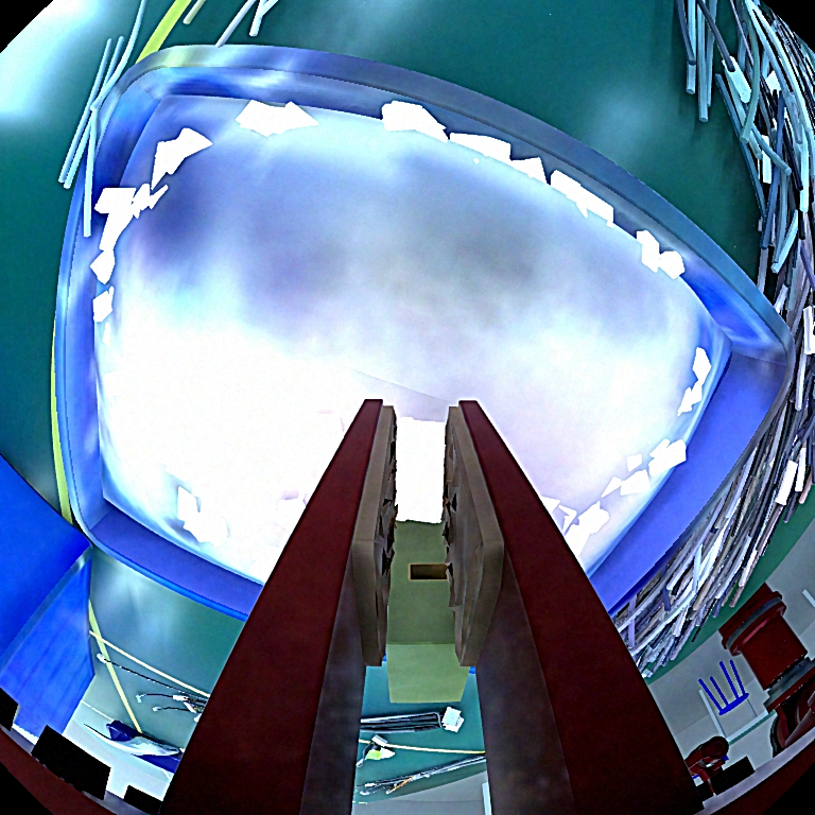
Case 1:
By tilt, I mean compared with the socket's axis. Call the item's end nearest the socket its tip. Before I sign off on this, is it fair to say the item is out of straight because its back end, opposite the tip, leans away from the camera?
Yes

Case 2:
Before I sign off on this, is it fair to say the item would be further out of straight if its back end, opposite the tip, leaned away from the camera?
Yes

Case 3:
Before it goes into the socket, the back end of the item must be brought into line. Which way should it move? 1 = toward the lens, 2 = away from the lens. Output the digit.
1

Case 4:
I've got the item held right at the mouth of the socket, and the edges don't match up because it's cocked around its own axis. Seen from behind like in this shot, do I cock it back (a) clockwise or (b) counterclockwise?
b

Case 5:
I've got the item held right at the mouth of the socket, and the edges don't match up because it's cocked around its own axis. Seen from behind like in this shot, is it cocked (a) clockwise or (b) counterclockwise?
a

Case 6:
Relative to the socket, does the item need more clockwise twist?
No.

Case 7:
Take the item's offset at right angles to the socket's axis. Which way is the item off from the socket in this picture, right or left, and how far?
Left, 2.9 mm

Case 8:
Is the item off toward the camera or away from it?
toward

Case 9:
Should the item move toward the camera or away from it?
away

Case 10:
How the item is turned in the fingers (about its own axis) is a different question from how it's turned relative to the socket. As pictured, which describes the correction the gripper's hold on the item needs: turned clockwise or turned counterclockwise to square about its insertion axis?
It needs to be turned counterclockwise.
